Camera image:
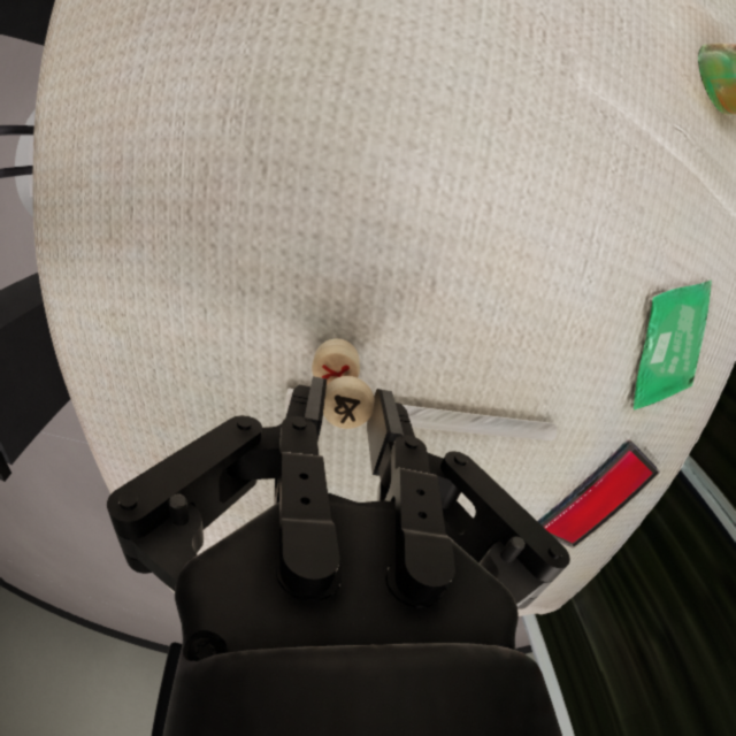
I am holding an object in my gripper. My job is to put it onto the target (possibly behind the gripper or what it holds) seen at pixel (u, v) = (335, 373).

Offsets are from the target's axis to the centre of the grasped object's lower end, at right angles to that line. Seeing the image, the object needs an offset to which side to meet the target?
The left
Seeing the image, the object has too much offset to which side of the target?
The right
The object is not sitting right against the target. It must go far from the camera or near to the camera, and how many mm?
Near to the camera, by 3.6 mm.
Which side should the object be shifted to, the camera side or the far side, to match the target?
The camera side, 3.6 mm.
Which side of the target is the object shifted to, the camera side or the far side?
The far side, 3.6 mm.
